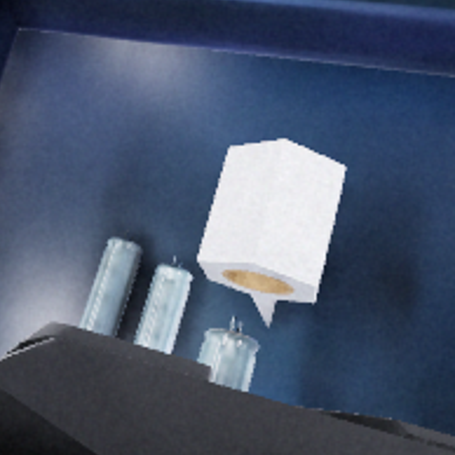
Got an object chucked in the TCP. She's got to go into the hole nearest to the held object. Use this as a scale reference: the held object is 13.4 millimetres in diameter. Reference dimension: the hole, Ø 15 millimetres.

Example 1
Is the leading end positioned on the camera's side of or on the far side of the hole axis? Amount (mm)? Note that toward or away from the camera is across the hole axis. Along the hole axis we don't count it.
Can't tell exactly from this view: probably between 2.0 mm to the far side and 13.0 mm to the far side. A closer look or another angle would help.
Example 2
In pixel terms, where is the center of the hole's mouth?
[257, 282]
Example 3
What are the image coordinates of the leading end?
[237, 318]
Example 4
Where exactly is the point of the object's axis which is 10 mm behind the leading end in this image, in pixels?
[227, 357]
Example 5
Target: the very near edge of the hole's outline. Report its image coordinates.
[259, 275]
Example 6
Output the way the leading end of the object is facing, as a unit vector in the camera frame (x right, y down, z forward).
[0.27, -0.95, 0.18]
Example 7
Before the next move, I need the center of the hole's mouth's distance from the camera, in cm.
13.5 cm
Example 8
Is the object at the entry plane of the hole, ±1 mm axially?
No
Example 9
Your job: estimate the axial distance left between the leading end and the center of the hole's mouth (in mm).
9.4
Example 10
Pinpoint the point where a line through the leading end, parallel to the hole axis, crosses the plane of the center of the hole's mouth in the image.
[247, 283]
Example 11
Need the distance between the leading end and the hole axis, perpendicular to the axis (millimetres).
4.4
